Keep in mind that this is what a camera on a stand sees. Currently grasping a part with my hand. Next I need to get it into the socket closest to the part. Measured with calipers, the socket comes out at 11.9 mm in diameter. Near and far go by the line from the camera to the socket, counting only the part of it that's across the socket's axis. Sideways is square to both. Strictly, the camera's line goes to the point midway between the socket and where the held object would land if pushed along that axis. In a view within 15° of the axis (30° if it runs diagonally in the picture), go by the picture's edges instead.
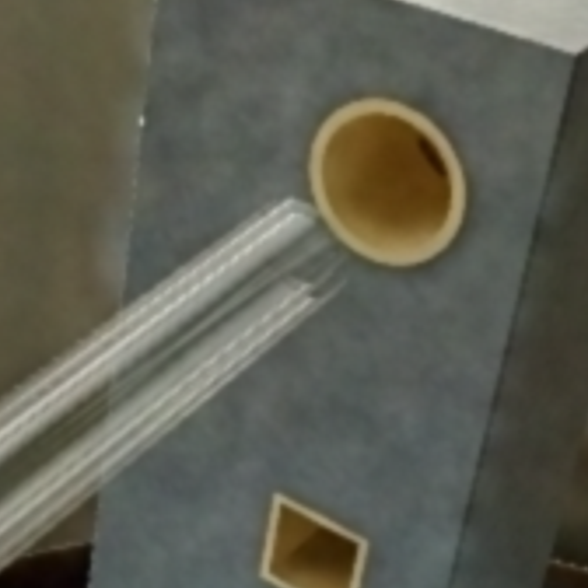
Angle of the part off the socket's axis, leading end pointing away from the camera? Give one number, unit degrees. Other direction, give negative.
-8
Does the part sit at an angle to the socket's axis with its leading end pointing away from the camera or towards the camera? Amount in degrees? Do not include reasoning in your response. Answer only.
Towards, 8 degrees
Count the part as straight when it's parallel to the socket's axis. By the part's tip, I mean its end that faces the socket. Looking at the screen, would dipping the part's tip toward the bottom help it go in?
Yes
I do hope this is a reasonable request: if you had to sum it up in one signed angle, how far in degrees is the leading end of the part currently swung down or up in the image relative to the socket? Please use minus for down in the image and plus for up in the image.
+4°
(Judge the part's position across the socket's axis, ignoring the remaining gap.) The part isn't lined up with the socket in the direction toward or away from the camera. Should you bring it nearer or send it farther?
Farther
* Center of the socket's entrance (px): (384, 183)
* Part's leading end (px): (303, 247)
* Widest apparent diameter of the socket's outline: 146 px
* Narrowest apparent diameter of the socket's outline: 121 px
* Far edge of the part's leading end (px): (271, 266)
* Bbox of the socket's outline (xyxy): [321, 113, 451, 251]
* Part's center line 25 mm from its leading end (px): (72, 426)
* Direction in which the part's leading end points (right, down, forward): [0.65, -0.40, 0.65]
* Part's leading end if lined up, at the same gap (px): (267, 254)
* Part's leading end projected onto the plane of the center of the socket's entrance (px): (419, 175)
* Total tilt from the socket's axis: 9 degrees
